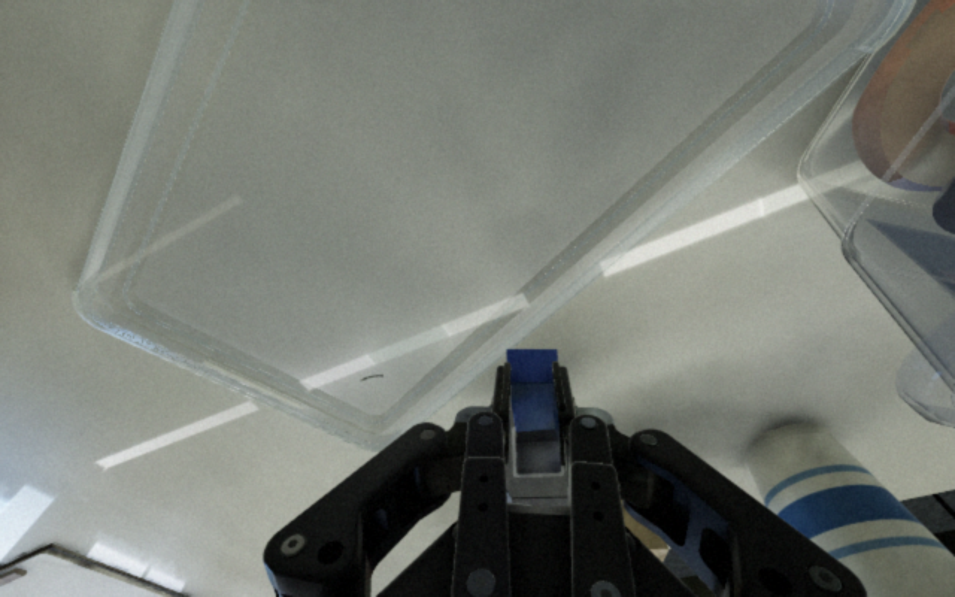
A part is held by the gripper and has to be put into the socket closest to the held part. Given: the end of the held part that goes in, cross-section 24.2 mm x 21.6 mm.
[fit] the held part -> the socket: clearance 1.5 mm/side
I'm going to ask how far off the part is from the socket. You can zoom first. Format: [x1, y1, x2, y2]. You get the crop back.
[440, 330, 680, 570]
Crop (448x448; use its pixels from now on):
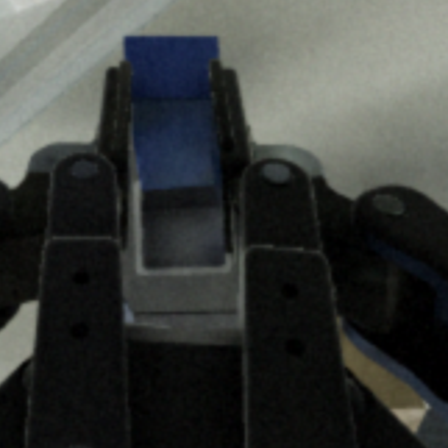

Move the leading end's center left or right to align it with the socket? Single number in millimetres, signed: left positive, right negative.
-0.4

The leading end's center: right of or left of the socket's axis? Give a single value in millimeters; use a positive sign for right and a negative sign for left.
-0.4

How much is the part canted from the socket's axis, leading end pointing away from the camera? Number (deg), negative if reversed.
-9

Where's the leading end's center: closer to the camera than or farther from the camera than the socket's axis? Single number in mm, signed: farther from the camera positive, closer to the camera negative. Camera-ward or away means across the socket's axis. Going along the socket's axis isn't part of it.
-5.1

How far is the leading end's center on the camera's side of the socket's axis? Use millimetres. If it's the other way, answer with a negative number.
5.1
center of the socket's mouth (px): [183, 223]
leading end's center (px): [178, 156]
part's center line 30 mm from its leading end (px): [172, 58]
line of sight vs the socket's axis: 34°
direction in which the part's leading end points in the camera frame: [0.11, 0.89, 0.44]
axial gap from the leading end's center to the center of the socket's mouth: 36.1 mm
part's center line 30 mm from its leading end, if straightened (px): [174, 71]
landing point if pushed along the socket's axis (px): [183, 240]
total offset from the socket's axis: 5.1 mm
